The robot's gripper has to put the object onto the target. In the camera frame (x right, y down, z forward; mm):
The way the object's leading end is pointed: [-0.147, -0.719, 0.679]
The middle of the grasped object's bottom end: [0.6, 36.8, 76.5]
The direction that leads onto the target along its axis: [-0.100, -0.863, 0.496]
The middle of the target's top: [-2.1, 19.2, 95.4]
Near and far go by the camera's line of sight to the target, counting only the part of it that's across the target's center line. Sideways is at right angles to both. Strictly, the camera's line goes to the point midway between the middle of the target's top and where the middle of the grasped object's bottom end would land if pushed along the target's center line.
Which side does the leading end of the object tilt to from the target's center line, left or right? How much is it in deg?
left, 3°
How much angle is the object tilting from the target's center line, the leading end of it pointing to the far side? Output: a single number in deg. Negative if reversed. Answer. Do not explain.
13
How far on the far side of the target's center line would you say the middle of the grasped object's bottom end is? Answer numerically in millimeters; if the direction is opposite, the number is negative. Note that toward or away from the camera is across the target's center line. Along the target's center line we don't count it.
-7.6
